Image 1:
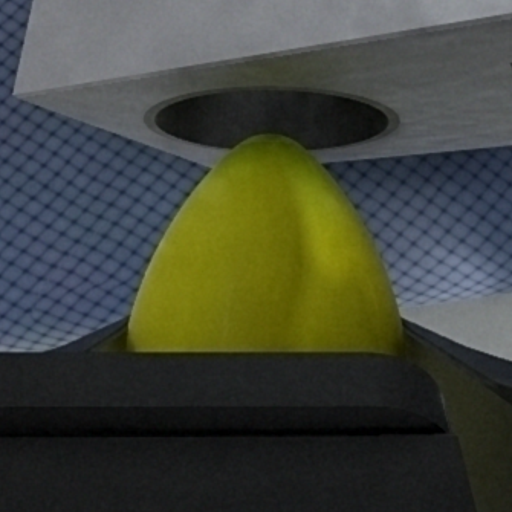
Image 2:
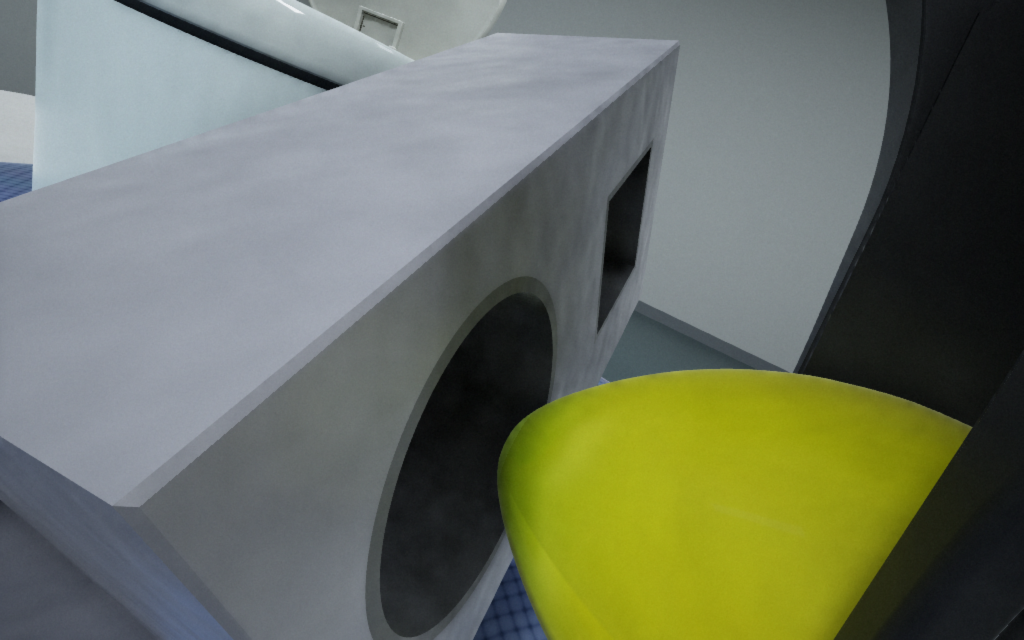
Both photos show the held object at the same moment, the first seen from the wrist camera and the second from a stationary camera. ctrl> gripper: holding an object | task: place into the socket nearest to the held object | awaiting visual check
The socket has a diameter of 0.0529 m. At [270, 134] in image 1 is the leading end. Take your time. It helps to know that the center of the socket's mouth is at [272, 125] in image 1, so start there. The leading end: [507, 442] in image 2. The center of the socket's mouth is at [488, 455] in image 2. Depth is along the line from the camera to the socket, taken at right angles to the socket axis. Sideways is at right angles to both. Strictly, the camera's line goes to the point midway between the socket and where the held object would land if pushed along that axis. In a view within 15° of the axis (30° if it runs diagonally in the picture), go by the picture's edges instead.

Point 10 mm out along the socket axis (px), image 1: [271, 171]
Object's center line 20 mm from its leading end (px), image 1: [267, 232]
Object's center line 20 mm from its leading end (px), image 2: [630, 508]
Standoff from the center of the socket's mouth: 2.8 mm
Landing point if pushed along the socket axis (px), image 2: [491, 436]
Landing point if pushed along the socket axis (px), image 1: [270, 121]
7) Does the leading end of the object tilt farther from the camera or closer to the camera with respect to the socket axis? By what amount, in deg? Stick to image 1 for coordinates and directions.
9° closer
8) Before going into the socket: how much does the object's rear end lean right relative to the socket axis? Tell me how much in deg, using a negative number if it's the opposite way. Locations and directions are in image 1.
0
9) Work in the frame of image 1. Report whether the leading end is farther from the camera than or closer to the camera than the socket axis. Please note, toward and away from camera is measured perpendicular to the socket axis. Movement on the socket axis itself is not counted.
Closer
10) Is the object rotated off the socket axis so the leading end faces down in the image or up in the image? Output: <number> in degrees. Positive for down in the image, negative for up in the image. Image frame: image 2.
-8
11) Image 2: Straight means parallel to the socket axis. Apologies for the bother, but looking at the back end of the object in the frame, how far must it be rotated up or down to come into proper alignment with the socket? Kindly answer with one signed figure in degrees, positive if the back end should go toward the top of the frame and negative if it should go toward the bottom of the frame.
+8°
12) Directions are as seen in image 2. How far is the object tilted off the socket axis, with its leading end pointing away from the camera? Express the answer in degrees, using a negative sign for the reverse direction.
-4
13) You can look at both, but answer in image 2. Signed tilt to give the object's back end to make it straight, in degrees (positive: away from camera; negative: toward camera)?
-4°
